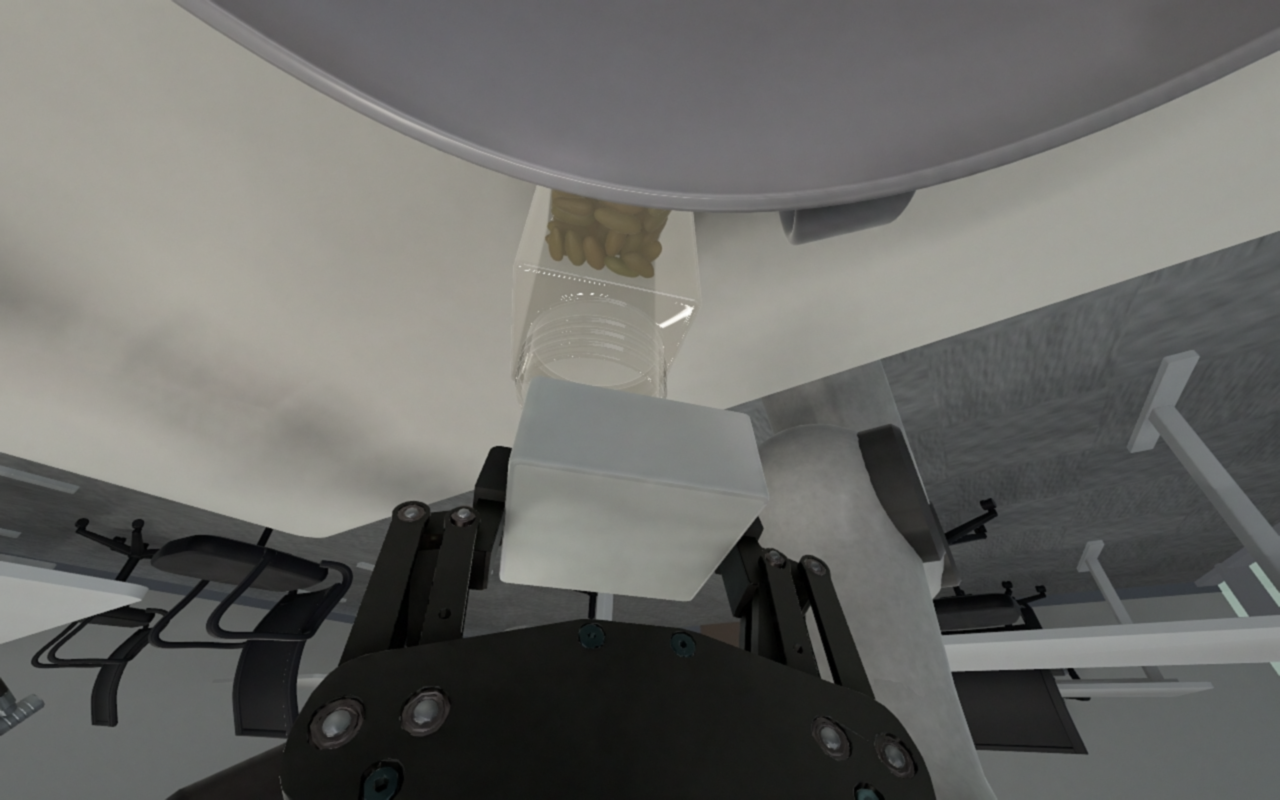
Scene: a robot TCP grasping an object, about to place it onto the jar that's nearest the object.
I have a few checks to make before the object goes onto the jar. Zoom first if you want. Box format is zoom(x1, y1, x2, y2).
zoom(410, 270, 840, 700)
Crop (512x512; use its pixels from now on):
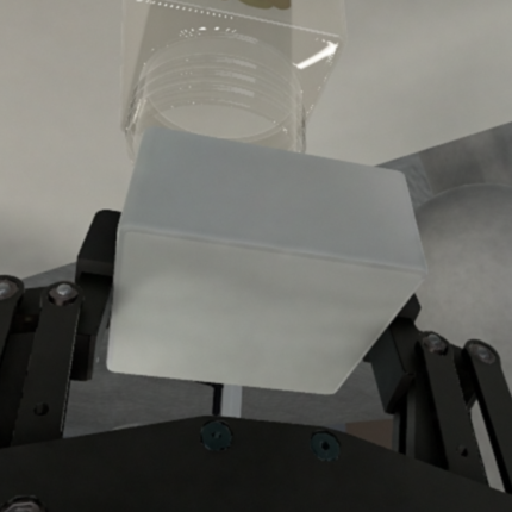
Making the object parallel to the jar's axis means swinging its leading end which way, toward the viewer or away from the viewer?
Toward
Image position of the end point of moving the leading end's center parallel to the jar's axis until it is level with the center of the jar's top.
(255, 167)
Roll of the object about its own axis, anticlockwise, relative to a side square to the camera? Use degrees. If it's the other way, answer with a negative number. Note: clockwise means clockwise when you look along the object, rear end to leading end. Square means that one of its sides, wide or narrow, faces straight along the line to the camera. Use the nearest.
-11
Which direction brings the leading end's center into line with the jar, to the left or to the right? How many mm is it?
10.7 mm left
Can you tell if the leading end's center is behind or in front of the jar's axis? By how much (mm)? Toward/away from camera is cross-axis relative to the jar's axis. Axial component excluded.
2.7 mm behind
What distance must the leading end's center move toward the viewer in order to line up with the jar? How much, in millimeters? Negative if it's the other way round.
2.7
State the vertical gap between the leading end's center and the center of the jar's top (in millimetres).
18.8
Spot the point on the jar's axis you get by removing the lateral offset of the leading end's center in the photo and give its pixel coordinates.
(208, 223)
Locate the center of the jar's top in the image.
(214, 159)
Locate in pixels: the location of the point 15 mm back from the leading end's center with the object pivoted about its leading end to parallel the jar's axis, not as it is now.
(249, 290)
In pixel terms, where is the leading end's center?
(252, 231)
